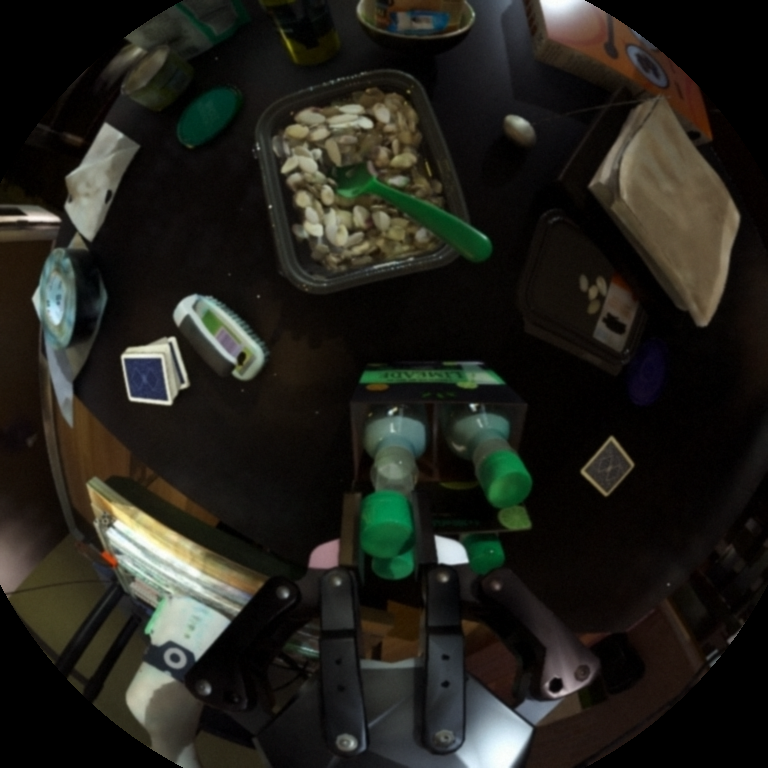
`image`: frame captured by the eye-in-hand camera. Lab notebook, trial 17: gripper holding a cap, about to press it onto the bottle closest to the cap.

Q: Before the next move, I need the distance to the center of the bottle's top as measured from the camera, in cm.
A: 15.0 cm
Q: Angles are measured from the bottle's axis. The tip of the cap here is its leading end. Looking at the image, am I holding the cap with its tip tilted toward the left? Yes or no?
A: Yes
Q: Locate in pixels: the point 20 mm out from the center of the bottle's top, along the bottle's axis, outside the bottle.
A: x=392, y=525
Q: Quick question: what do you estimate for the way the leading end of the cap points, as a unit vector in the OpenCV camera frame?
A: [-0.04, -0.30, 0.95]
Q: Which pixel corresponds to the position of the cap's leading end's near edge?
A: x=386, y=490
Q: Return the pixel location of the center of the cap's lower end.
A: x=385, y=510
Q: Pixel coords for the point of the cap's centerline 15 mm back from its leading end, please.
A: x=386, y=533
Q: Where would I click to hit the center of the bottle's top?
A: x=393, y=497
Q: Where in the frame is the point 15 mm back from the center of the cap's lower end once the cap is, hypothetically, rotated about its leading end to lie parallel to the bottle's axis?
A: x=383, y=533
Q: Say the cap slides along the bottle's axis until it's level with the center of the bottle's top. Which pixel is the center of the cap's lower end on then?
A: x=386, y=496
